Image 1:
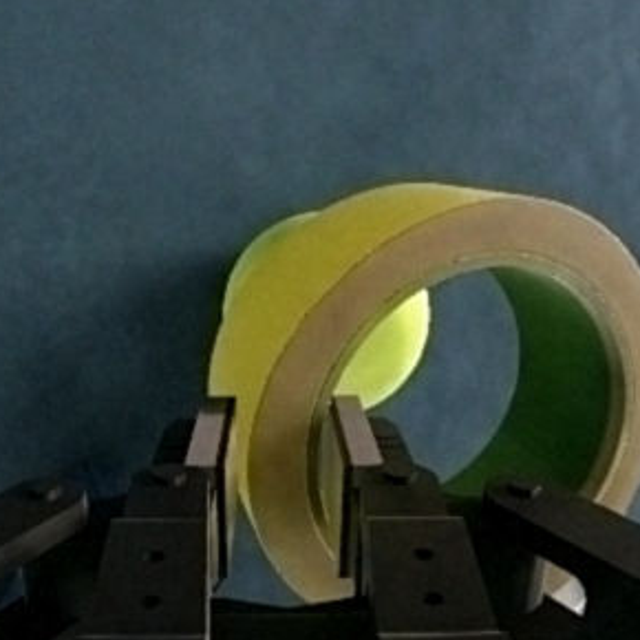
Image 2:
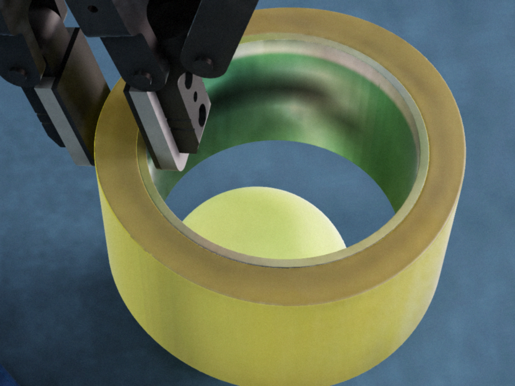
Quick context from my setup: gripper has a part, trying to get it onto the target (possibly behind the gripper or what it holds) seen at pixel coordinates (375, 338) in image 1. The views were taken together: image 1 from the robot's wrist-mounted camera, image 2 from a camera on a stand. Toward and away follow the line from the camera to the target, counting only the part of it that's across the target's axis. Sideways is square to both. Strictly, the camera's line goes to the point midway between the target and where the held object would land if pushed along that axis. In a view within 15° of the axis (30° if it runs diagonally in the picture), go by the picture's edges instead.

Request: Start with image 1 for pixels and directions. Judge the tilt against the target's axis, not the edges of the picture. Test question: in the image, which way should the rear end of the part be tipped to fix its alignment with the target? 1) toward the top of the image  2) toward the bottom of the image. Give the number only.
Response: 1
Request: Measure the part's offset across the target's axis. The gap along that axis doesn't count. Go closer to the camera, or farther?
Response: Closer.
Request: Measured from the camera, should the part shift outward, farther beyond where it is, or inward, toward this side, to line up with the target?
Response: Inward
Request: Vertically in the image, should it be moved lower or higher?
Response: Higher
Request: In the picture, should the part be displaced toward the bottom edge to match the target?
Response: No
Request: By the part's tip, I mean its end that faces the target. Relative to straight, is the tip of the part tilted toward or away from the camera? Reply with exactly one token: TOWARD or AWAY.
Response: AWAY
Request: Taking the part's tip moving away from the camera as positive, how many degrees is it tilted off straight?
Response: 7.2°
